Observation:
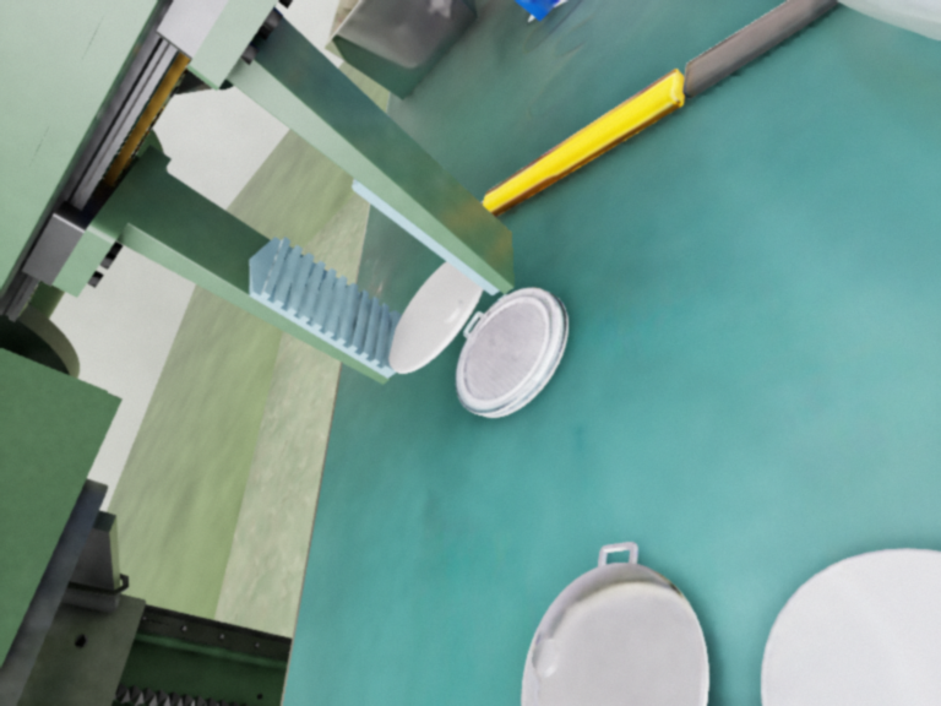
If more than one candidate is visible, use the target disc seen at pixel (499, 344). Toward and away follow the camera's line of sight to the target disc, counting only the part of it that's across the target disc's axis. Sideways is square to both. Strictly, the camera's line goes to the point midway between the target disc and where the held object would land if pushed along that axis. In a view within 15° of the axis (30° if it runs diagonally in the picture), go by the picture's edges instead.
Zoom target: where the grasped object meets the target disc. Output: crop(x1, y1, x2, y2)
crop(370, 190, 670, 490)
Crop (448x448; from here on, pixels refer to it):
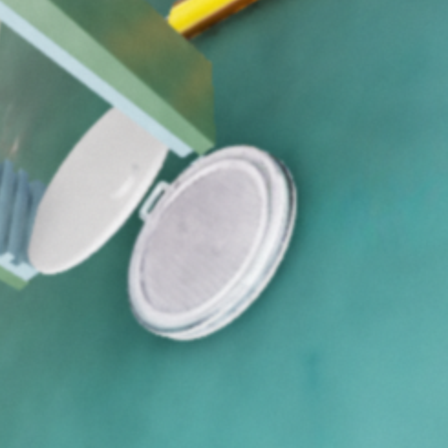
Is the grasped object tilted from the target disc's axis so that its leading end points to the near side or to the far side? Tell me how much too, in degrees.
7 degrees to the near side
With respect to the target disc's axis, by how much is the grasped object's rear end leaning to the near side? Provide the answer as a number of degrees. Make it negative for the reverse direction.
-7
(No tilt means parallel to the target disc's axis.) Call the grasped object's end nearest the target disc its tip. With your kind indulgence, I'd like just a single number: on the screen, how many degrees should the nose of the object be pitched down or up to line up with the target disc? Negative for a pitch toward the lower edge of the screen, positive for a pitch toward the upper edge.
+3°
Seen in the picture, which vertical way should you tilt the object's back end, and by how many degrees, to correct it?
Down, 3°
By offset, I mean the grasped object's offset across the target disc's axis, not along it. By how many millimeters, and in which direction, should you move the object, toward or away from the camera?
4.1 mm toward the camera
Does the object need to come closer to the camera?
Yes.
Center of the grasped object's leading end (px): (107, 171)
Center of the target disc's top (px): (193, 230)
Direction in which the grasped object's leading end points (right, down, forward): [0.73, 0.53, 0.43]
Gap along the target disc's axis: 21.7 mm
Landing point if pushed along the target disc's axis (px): (185, 222)
